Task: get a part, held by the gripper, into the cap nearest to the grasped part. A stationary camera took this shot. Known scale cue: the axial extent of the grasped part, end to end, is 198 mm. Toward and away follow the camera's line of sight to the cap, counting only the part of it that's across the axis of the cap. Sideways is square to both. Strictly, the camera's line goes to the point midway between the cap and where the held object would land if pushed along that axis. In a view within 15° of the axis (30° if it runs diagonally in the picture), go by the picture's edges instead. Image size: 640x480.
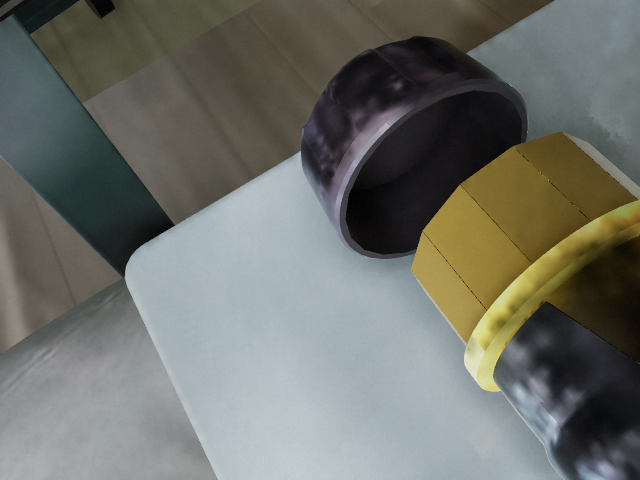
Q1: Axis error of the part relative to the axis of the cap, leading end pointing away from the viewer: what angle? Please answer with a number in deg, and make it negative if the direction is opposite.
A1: -2

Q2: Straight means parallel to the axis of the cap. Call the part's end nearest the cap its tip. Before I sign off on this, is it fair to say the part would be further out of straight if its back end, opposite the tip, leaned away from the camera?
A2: Yes

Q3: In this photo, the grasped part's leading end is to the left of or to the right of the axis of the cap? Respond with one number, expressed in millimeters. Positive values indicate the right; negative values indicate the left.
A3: +4.7

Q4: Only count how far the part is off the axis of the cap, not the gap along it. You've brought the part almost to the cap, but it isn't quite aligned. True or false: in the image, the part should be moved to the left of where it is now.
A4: True

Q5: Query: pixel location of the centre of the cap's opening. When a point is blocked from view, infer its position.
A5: (436, 179)

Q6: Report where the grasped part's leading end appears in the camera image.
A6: (502, 219)

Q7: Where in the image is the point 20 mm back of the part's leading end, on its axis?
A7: (565, 287)

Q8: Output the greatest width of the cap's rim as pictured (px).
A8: 209

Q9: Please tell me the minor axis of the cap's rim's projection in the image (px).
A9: 115

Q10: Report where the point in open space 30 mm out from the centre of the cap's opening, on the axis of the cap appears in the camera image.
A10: (517, 271)

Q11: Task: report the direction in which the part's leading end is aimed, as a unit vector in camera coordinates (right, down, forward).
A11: [-0.46, -0.69, 0.56]

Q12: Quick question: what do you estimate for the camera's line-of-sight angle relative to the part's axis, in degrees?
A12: 64

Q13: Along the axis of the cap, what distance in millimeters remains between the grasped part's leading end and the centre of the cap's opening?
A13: 18.5 mm

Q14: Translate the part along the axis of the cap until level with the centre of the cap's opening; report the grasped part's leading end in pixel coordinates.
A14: (453, 167)

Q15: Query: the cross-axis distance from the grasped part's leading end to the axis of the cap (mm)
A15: 4.8
